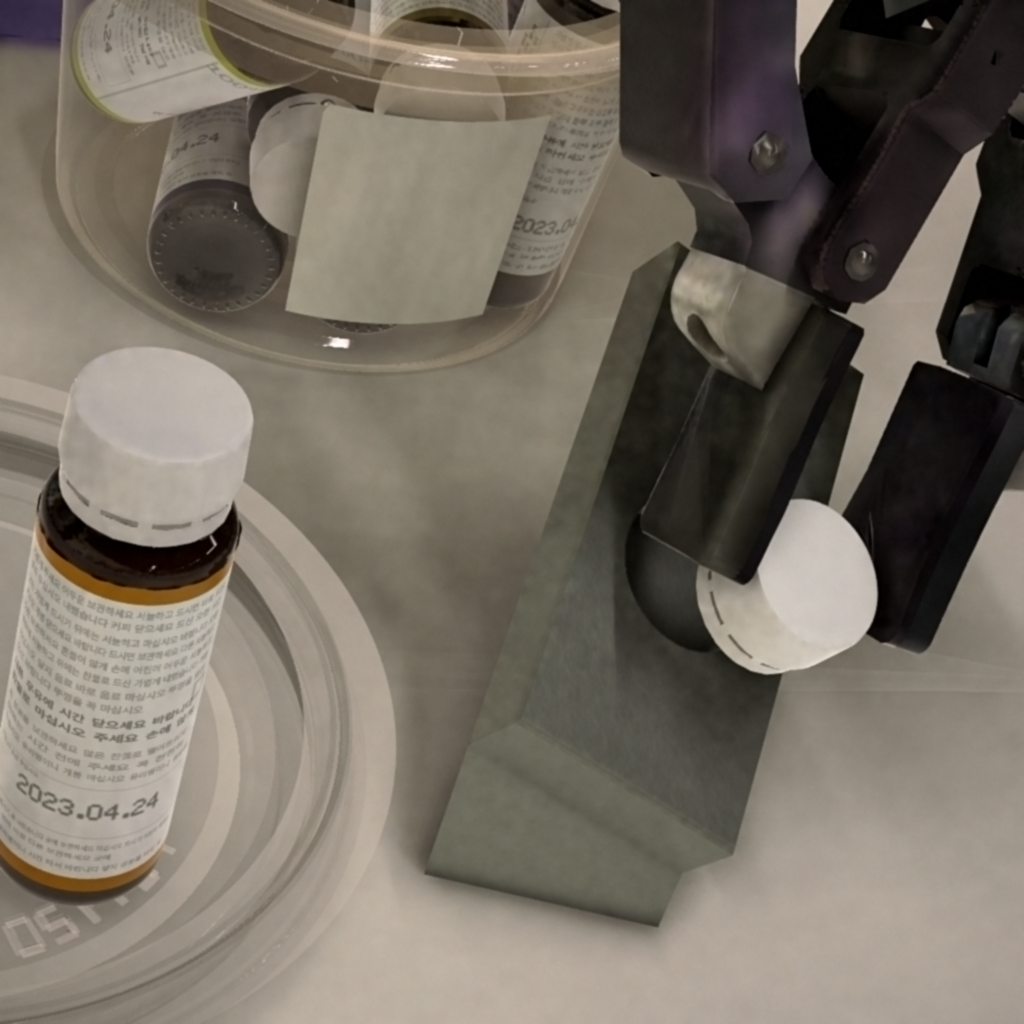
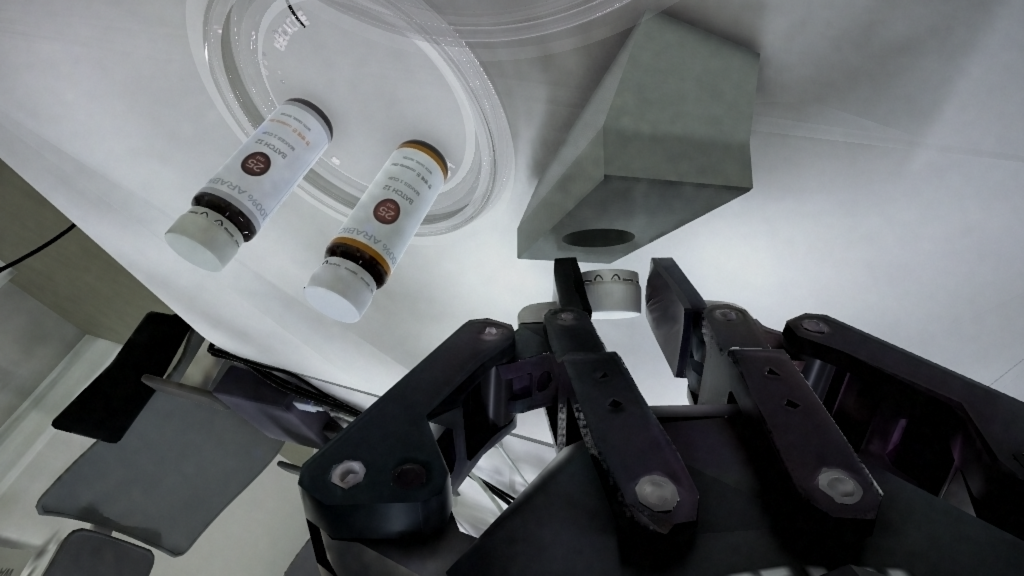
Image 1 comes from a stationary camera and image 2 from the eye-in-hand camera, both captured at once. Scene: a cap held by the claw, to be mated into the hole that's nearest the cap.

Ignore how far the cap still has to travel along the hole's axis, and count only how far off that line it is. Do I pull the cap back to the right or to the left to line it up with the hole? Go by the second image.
left

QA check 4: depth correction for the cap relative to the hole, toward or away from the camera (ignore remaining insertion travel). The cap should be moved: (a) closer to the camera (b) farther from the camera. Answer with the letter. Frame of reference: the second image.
a

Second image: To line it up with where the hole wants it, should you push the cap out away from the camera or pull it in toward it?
Pull in
